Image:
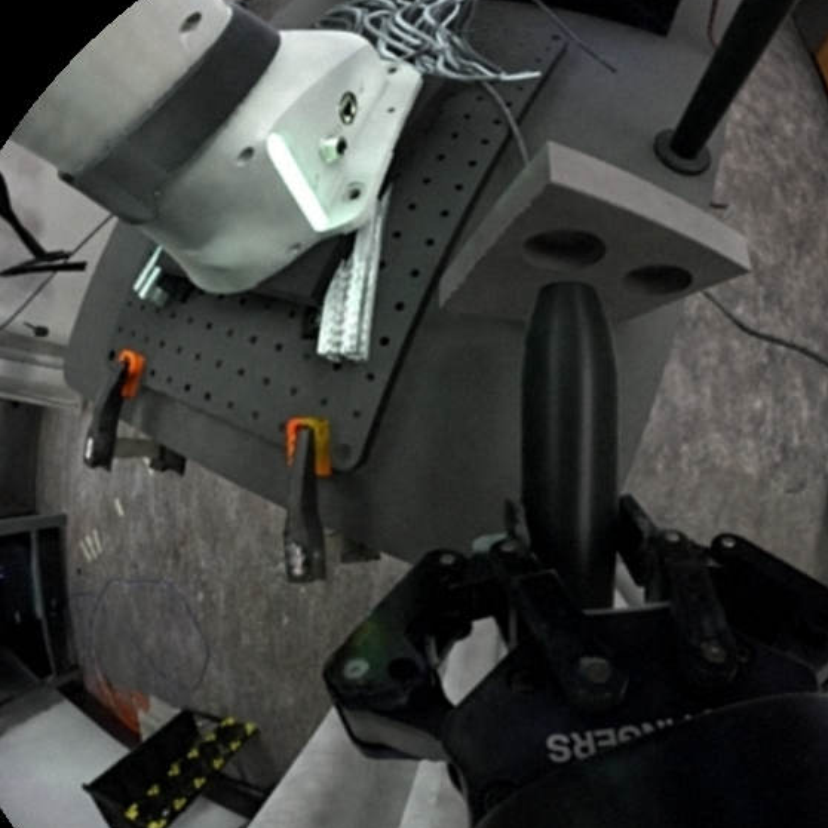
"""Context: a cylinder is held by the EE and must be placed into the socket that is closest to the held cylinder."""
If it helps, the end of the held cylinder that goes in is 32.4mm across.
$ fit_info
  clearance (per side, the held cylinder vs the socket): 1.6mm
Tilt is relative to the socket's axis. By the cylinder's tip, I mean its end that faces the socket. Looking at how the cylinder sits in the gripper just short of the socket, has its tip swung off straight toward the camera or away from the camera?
Its tip has swung 4° toward the camera.

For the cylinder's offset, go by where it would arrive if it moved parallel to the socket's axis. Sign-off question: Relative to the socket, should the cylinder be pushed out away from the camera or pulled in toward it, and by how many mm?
In toward the camera, 2.5 mm

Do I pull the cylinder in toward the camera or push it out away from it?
Pull it in toward the camera, 2.5 mm.
